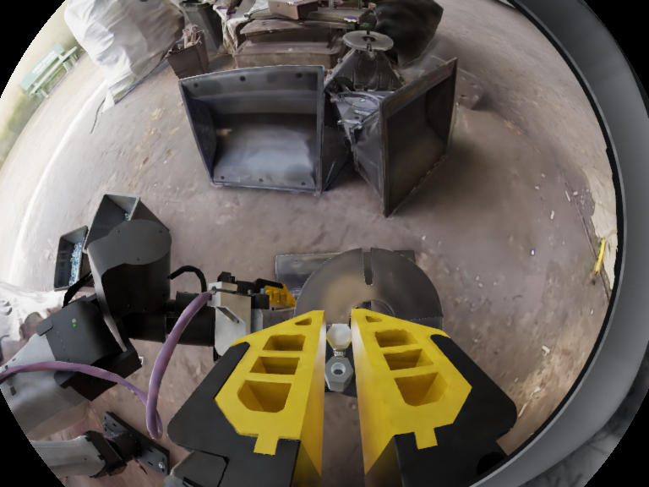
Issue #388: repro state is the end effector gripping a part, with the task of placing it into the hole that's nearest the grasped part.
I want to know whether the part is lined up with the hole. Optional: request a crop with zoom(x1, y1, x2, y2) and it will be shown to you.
zoom(270, 310, 370, 410)
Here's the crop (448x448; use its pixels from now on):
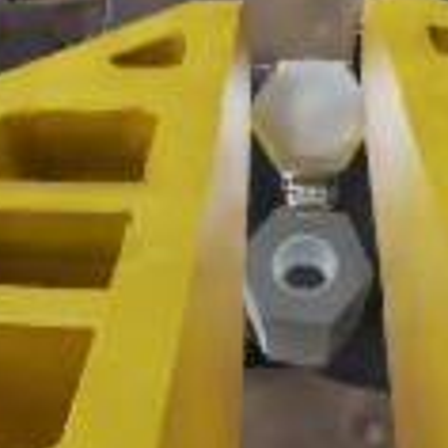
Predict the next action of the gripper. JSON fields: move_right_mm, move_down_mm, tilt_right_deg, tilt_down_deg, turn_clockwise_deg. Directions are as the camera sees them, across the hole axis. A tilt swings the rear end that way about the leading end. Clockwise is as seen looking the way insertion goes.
{"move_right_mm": -0.6, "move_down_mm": 4.1, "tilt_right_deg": 0, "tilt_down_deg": 3, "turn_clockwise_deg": 0}
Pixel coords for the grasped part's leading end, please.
(310, 194)
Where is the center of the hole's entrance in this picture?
(304, 264)
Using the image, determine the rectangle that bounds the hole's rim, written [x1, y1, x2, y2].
[276, 238, 332, 291]
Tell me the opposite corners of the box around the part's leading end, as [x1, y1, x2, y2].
[283, 169, 337, 219]
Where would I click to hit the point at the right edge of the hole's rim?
(332, 263)
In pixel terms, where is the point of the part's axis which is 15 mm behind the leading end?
(310, 143)
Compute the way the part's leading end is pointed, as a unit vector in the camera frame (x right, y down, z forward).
[0.05, 0.71, 0.70]
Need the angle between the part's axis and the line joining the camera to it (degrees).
19
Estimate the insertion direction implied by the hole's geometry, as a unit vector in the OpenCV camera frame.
[0.04, 0.67, 0.74]
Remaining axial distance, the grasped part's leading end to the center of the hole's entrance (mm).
Can't tell exactly when looking along the axis: roughly 9 to 24 mm. A look from the side would help.
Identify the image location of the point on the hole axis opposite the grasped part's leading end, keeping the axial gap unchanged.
(305, 230)
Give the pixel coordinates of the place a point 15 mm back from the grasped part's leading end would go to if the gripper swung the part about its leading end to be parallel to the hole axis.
(312, 151)
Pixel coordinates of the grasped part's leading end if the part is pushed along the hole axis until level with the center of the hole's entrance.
(308, 233)
